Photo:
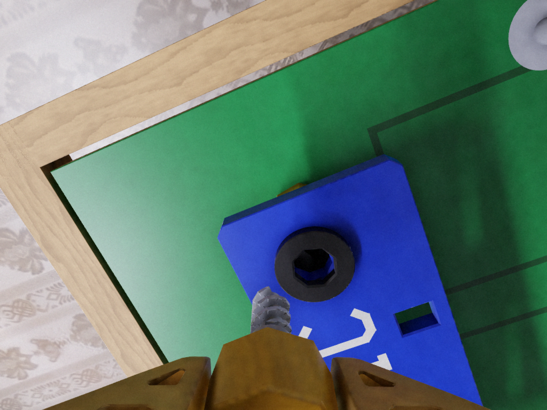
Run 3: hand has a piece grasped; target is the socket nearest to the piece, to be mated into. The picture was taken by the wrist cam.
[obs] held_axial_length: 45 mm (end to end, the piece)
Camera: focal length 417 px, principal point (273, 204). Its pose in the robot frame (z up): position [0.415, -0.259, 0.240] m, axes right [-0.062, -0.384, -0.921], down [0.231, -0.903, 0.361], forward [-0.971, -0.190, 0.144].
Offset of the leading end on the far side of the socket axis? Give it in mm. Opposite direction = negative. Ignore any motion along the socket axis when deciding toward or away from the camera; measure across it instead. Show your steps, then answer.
Leading end at (270, 300), socket at (314, 268)
Gap along the axis ≈ 10.9 mm
Pushed straight in, it lands at (271, 280)
Its miss has a component of 9.4 px away from the camera
Scale that way ≈ 2.94 px/mm
Offset = 9.4 / 2.94 = 3.2 mm
Answer: 3.2

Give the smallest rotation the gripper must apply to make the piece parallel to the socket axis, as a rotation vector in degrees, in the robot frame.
[0, -1, 1]

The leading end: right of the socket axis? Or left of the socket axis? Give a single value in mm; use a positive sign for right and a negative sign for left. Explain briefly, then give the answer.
Leading end at (270, 300), socket at (314, 268)
Gap along the axis ≈ 10.9 mm
Pushed straight in, it lands at (271, 280)
Its miss has a component of 43.9 px left
Scale that way ≈ 3.34 px/mm
Offset = 43.9 / 3.34 = 13.1 mm
Answer: -13.1

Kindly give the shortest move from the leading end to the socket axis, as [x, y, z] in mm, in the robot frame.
[-0.2, -1.2, -13.5]

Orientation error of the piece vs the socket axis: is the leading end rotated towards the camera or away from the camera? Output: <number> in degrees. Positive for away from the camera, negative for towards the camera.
-1

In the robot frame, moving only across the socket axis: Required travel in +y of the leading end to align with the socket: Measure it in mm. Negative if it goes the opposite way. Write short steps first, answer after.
Move right ≈ 13.1 mm, along [-0.04, -0.32, -0.95]
Move away from the camera ≈ -3.2 mm, along [-0.12, -0.94, 0.32]
y: 13.1 × -0.32 + -3.2 × -0.94 = -1.2 mm
Answer: -1.2

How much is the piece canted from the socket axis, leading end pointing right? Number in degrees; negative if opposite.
-1
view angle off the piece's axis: 34 degrees
